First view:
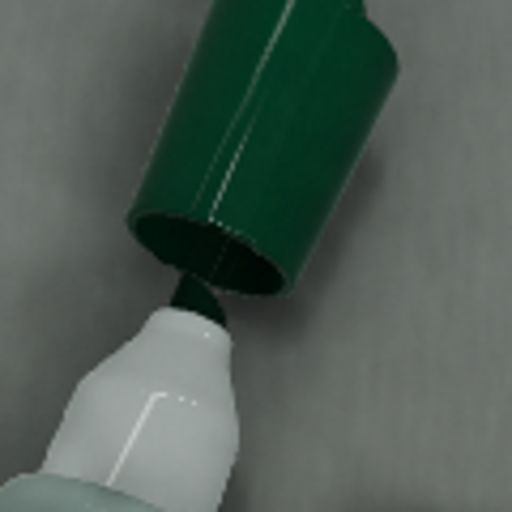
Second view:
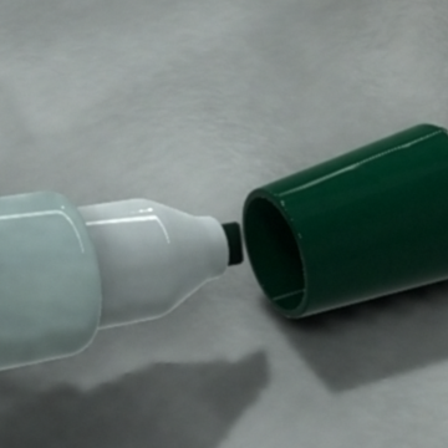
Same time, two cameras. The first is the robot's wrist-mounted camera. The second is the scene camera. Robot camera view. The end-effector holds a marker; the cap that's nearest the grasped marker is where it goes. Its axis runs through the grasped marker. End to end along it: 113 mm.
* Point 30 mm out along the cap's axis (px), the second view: [27, 334]

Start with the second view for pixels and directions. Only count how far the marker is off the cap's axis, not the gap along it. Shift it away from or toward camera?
Away

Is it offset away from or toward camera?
Toward
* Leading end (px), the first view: [198, 278]
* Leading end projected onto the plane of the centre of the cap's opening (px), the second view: [270, 232]
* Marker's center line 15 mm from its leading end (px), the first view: [134, 439]
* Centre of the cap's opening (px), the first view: [208, 256]

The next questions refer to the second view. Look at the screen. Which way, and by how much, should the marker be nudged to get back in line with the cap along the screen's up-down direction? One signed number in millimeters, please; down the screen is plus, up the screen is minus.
+2.4 mm
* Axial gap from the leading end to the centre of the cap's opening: 3.1 mm

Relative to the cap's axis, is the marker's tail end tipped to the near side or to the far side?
Near side
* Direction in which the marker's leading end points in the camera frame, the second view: [0.90, -0.15, 0.40]
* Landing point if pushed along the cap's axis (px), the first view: [212, 246]
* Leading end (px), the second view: [246, 240]
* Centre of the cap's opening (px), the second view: [273, 253]

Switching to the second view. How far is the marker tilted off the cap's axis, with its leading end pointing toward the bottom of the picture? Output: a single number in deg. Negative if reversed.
7.1

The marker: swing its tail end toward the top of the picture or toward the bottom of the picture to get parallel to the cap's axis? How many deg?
Down, 7.1 degrees
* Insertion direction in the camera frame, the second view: [0.91, -0.28, 0.31]

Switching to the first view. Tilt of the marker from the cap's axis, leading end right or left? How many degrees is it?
Left, 2.6 degrees

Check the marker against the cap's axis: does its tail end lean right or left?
Right

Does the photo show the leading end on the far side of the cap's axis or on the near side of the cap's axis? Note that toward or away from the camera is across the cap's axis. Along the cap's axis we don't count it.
Near side

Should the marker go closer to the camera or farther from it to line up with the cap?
Farther

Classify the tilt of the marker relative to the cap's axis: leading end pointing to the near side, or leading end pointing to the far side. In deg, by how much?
Far side, 9.1 degrees

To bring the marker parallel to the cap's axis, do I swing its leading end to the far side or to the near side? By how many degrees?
Near side, 9.1 degrees
